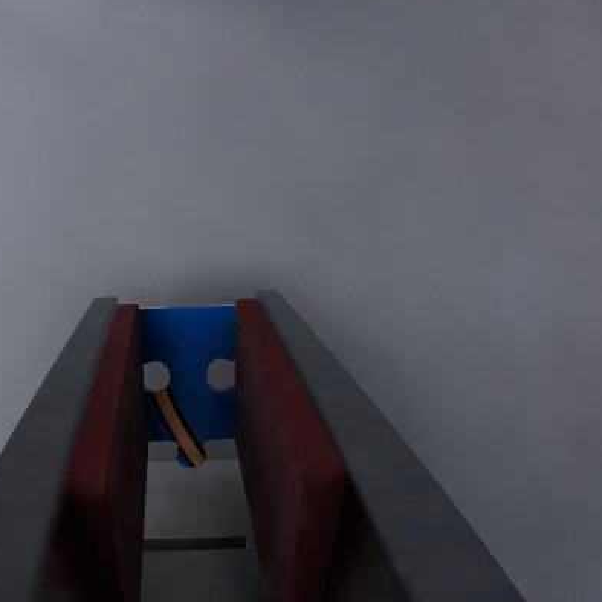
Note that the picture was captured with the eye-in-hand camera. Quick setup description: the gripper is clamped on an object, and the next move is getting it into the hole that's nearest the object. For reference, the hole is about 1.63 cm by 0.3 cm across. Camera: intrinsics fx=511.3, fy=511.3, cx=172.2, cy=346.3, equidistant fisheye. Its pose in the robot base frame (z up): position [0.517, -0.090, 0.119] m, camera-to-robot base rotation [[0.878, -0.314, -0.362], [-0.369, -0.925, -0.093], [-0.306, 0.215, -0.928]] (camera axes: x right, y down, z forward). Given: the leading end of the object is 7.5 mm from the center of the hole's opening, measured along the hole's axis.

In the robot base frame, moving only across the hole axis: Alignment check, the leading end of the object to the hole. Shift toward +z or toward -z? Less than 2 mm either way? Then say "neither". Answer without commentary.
+z
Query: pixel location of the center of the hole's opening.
[191, 544]
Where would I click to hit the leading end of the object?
[191, 465]
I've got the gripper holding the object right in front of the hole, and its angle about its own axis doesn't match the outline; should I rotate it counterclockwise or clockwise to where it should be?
Rotate it 3° counterclockwise.
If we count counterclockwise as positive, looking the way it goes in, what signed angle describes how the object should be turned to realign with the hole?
3°
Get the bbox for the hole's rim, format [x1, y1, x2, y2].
[133, 536, 249, 551]
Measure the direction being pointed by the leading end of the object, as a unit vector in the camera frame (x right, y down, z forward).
[0.05, 0.97, 0.22]
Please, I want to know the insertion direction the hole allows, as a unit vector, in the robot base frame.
[-0.37, -0.93, 0.00]
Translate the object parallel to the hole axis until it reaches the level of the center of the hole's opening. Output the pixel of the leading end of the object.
[192, 506]
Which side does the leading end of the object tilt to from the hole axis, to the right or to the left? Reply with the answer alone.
Right
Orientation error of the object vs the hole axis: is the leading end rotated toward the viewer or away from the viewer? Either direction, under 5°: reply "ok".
ok
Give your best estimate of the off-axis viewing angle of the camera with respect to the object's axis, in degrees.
64°
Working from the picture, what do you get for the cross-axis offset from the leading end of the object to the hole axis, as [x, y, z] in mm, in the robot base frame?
[2.6, -1.0, 10.4]
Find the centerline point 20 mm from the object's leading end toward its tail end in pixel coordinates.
[186, 339]
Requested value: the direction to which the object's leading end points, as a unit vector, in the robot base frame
[-0.35, -0.94, -0.01]
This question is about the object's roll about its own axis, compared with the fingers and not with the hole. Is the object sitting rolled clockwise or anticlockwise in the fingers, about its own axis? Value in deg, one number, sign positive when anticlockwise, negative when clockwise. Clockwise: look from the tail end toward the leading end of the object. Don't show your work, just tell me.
-2
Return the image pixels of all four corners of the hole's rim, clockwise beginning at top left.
[134, 539], [246, 536], [249, 547], [133, 551]
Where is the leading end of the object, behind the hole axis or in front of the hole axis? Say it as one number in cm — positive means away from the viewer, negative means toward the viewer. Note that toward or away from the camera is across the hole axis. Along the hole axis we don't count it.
1.07
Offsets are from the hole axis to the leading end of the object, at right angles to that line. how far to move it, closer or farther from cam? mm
closer, 10.7 mm
